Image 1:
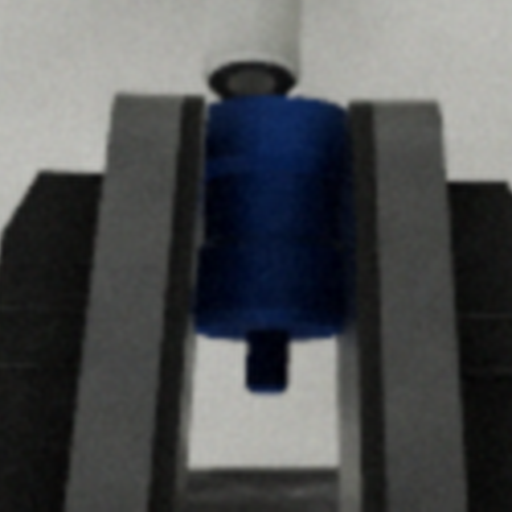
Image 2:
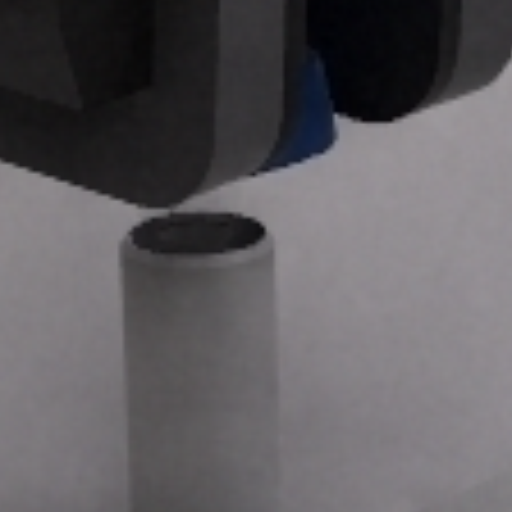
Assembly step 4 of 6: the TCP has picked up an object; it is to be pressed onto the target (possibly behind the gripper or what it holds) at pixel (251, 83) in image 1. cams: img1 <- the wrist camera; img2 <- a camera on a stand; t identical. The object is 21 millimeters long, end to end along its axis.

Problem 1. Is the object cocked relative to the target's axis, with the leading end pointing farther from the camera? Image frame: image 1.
No

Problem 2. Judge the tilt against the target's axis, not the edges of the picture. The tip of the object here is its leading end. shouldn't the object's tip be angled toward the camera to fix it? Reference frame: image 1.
no

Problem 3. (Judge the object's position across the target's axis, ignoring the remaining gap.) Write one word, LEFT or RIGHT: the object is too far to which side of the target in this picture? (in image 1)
RIGHT

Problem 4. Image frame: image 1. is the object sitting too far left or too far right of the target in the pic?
too far right

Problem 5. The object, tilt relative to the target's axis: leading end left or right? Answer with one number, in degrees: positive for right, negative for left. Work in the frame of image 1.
1

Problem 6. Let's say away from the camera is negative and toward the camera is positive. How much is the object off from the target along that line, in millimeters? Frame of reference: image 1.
+3.4 mm

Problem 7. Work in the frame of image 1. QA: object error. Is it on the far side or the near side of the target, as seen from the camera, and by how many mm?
Near side, 3.4 mm

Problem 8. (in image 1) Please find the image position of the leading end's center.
(275, 115)

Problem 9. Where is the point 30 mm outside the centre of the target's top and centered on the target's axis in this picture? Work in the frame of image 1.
(239, 459)

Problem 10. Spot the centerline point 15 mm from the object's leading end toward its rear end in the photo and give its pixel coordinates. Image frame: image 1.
(269, 313)

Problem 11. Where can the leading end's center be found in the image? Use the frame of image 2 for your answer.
(220, 167)

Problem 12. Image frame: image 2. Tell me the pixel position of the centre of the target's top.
(196, 232)

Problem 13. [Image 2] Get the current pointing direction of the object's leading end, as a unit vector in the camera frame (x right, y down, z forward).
[0.22, 0.97, 0.07]

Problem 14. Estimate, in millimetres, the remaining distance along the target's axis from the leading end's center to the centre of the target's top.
4.6 mm

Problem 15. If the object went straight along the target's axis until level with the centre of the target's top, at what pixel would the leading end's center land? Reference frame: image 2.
(222, 253)

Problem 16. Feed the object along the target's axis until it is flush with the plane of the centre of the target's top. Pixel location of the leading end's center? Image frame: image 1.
(276, 63)
